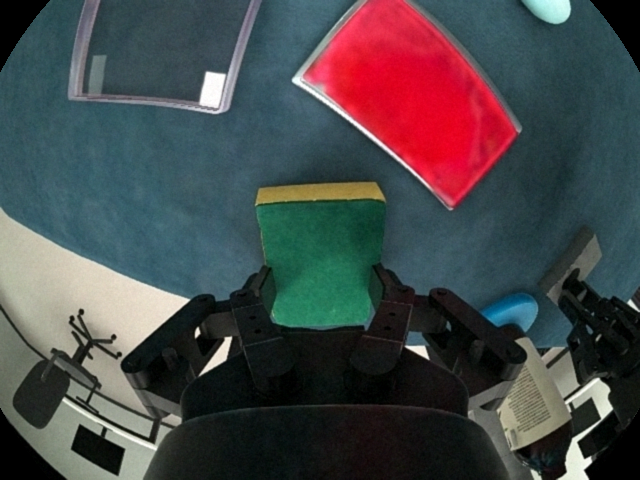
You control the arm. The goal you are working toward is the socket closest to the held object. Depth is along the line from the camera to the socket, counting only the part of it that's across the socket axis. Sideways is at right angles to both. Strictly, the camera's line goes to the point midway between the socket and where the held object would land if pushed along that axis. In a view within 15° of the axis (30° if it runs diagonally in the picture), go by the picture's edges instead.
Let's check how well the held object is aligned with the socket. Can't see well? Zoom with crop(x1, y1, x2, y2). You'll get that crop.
crop(500, 210, 600, 310)
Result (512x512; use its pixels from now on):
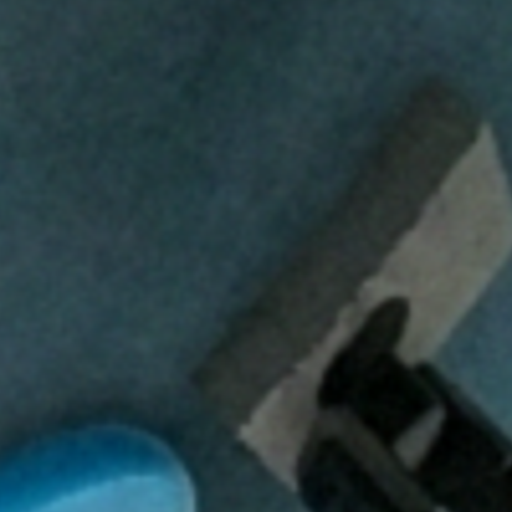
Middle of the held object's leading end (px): (355, 402)
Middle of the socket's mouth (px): (363, 355)
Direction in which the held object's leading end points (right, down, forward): [-0.04, -0.52, 0.85]
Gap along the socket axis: 1.5 mm
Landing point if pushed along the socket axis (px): (352, 398)

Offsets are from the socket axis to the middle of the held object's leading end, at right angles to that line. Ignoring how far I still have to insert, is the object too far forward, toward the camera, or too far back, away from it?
It's too far back.

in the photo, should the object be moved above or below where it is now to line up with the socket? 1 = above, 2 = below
1

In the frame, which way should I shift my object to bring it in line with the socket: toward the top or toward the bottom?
top

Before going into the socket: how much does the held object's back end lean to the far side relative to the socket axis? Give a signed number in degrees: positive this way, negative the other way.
0.9
